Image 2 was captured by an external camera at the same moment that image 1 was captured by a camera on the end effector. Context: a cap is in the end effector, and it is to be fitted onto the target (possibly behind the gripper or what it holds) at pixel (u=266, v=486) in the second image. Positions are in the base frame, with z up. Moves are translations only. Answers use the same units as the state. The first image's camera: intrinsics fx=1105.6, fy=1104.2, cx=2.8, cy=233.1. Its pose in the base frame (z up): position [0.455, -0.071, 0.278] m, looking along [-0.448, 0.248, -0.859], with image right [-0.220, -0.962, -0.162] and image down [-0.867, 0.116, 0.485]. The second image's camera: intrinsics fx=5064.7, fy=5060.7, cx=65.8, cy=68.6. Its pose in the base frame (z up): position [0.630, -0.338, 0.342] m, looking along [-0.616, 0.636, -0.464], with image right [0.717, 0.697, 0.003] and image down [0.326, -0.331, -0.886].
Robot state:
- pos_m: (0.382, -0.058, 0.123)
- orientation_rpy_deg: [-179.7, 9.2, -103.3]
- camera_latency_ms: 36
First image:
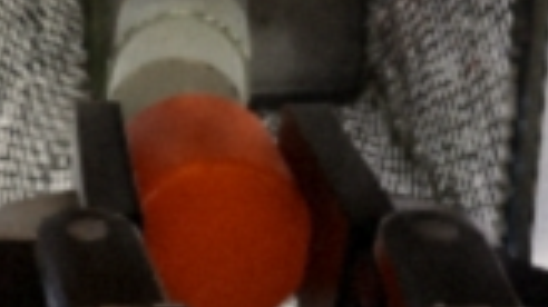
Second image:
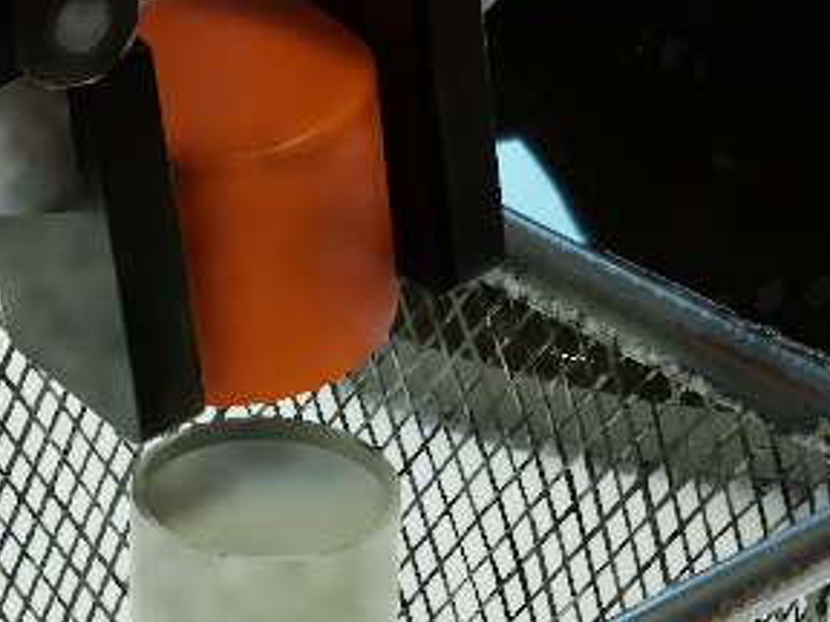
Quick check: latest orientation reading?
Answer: [-179.7, 9.2, -103.3]

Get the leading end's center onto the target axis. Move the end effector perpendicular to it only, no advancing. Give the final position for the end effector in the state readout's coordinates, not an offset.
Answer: (0.383, -0.055, 0.123)

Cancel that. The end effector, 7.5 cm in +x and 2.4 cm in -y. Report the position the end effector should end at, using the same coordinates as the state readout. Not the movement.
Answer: (0.457, -0.082, 0.123)
